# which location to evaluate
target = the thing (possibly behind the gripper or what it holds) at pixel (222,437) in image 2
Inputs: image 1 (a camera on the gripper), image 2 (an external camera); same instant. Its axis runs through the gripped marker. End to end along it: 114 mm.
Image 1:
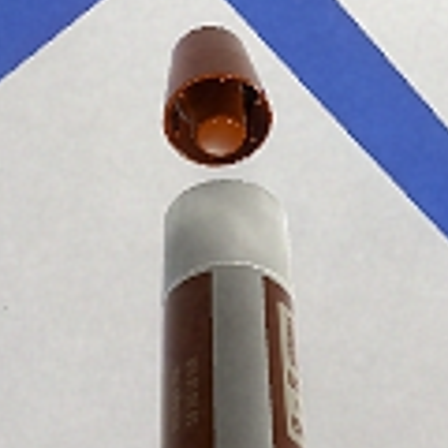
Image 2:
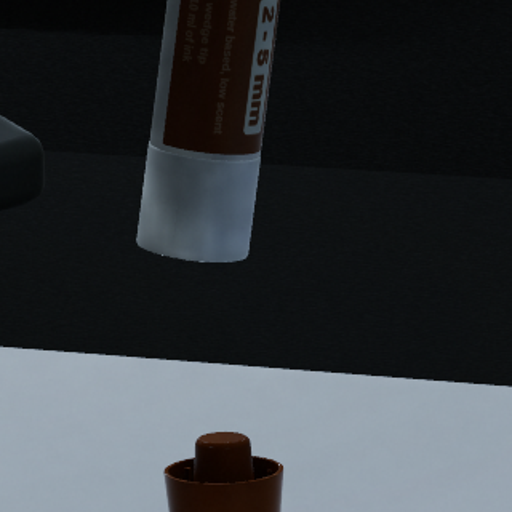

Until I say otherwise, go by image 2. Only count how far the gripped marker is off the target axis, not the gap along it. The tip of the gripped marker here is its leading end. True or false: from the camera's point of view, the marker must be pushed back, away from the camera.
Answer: True
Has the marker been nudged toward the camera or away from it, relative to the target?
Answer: Toward it
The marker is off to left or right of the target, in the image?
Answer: Left
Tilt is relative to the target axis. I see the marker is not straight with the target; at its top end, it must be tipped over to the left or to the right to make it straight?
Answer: It must be tipped to the left.
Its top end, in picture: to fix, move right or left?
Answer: left
